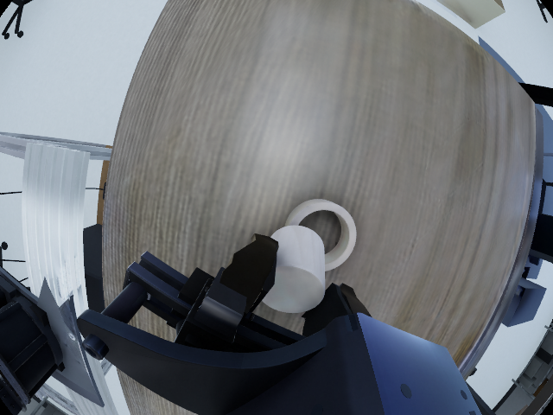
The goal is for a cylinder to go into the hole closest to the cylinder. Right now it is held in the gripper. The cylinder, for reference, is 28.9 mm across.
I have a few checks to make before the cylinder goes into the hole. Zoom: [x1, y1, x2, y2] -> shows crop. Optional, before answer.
[200, 150, 390, 340]
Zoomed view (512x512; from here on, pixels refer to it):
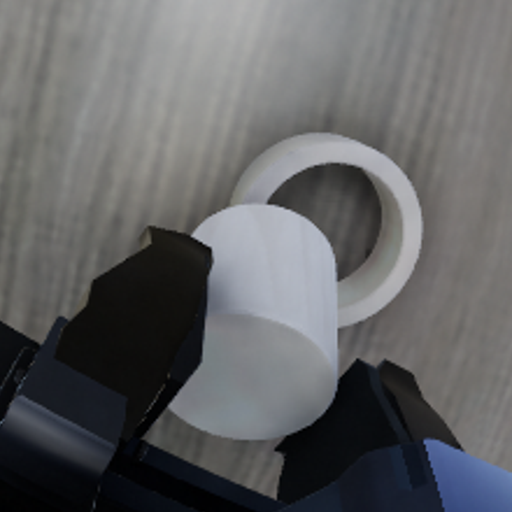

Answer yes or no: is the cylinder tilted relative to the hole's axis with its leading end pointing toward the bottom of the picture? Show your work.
Leading end at [259, 269]
30 mm back along its center line: [241, 383]
If it were straight, that would be at [287, 334]
The difference has a component of 53.0 px toward the bottom of the picture
At about 5.96 px/mm, that's 53.0 / 5.96 = 8.9 mm
Its back end leans asin(8.9 / 30) = 17° that way, so its leading end points toward the top of the picture
So: no

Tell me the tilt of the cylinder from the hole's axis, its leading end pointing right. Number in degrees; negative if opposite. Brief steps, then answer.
Leading end at [259, 269]
30 mm back along its center line: [241, 383]
If it were straight, that would be at [287, 334]
The difference has a component of 42.0 px left
At about 6.73 px/mm, that's 42.0 / 6.73 = 6.2 mm
Its back end leans asin(6.2 / 30) = 12° that way, so its leading end points right
So: 12

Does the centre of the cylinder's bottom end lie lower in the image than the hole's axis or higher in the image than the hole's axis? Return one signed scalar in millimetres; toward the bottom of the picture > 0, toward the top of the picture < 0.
2.8

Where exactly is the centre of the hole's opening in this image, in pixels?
[331, 239]

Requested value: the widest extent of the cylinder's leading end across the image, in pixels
152 px

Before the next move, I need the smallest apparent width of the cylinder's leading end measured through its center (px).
122 px

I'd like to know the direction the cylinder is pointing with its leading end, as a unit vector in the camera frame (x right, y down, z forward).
[0.16, -0.43, 0.89]

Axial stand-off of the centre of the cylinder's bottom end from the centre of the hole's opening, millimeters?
9.0 mm

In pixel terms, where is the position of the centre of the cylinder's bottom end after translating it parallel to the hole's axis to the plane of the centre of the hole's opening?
[253, 255]
